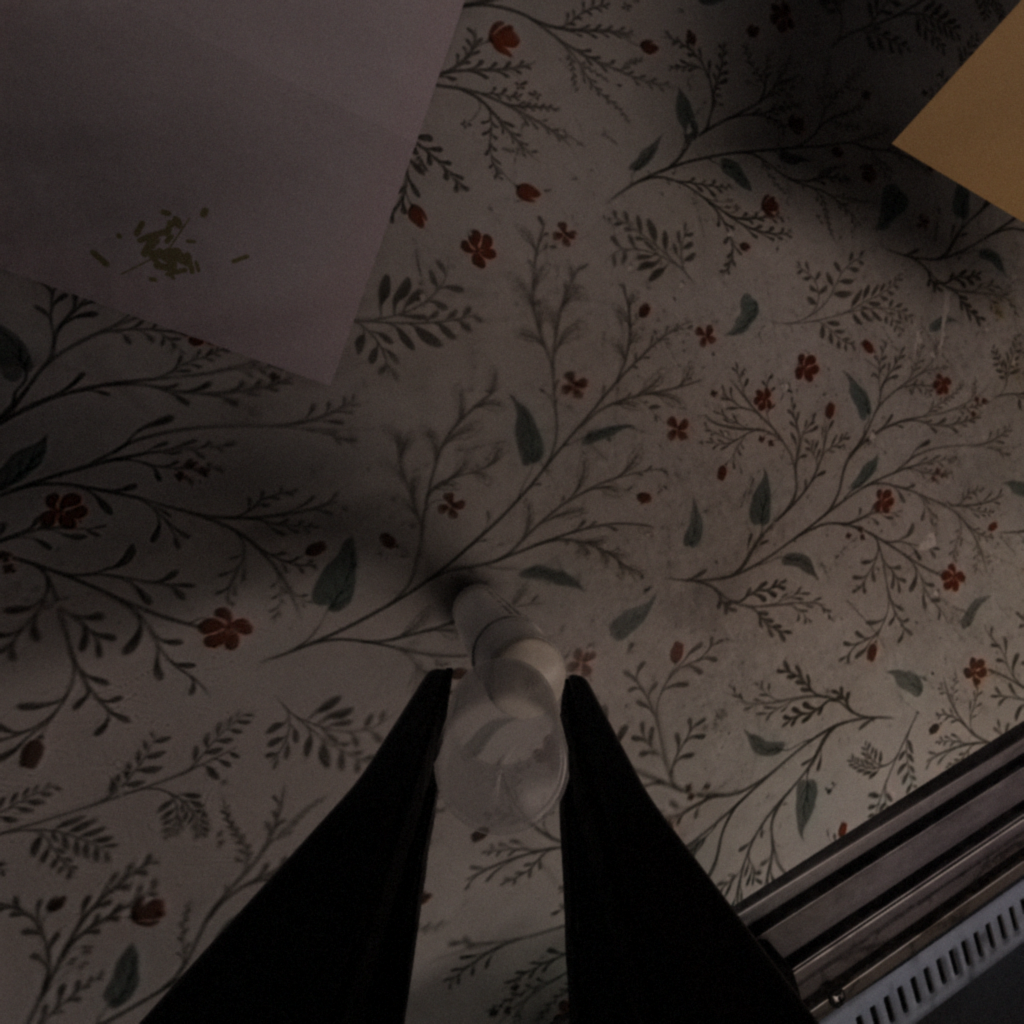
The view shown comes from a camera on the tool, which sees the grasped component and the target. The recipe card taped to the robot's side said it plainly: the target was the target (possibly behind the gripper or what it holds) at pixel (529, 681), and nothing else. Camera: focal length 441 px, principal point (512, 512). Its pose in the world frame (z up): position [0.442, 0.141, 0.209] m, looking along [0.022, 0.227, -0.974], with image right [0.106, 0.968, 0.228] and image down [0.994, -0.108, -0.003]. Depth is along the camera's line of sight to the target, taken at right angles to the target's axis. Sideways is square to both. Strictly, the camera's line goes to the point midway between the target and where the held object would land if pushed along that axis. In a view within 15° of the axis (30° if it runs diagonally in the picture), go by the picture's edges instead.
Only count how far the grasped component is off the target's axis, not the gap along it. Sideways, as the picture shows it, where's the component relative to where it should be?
Too far left
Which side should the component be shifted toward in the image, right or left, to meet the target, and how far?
Right, 10 mm
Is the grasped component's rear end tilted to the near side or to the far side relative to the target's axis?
Near side
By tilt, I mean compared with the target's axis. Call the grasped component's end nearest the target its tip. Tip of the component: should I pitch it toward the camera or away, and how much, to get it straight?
Toward, 9°
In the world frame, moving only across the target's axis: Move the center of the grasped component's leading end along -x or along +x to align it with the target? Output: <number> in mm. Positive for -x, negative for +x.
+1
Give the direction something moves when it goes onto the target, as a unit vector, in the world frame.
[0.00, 0.00, -1.00]
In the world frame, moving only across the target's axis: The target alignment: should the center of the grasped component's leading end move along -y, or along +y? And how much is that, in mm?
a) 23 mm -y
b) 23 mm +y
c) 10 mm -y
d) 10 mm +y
d
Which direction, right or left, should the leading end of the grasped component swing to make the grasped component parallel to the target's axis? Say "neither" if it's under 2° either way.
Left
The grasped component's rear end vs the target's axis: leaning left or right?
Left
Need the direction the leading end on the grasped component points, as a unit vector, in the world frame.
[0.07, 0.21, -0.98]
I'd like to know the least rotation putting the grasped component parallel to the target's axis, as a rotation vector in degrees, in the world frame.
[-12, 4, 0]
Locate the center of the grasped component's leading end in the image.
(503, 712)
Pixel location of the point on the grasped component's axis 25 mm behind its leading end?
(502, 766)
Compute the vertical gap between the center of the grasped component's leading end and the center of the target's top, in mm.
12 mm
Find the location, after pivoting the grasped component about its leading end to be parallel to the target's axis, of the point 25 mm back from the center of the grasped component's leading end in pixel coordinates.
(531, 771)
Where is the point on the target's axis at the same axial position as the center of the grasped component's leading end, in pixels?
(543, 700)
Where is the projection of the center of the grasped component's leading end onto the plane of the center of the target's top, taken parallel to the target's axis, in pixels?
(493, 691)
